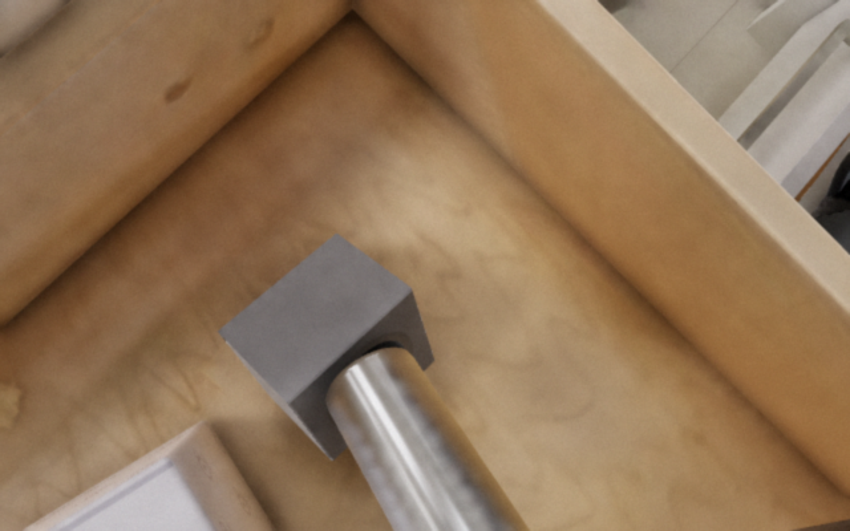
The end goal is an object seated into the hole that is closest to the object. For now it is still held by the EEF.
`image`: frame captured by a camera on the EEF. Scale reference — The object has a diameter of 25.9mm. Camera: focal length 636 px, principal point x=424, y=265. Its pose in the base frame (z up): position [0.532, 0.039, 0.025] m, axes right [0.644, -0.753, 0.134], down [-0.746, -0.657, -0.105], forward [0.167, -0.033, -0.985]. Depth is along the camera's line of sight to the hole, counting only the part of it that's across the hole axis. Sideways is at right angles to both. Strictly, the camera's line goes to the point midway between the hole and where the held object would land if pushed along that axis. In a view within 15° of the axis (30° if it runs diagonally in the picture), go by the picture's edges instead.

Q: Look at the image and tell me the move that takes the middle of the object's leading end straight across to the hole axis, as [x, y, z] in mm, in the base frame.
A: [-0.1, -7.5, -10.9]
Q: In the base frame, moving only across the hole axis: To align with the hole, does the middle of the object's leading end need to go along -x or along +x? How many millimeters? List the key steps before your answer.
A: Move down in the image ≈ -0.2 mm, along [-1.00, 0.01, 0.02]
Move farther from the camera ≈ 13.2 mm, along [-0.02, -0.57, -0.82]
x: -0.2 × -1.0 + 13.2 × -0.02 = -0.1 mm
=> -x, 0.1 mm
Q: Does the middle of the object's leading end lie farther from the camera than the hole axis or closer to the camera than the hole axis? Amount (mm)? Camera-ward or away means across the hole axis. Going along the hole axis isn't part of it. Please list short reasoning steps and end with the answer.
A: Leading end at x=367, y=377, hole at x=371, y=379
Gap along the axis ≈ 6.1 mm
Pushed straight in, it lands at x=353, y=364
Its miss has a component of 24.0 px closer to the camera
Scale that way ≈ 1.82 px/mm
Offset = 24.0 / 1.82 = 13.2 mm
=> Closer, 13.2 mm
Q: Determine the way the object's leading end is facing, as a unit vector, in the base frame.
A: [0.26, 0.81, -0.53]
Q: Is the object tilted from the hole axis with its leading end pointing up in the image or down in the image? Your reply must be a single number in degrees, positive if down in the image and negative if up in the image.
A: -15
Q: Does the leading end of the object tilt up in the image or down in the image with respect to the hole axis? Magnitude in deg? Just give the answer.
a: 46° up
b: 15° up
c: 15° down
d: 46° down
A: b
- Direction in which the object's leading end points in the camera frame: [-0.51, -0.67, 0.54]
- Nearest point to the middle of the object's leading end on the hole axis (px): x=385, y=392
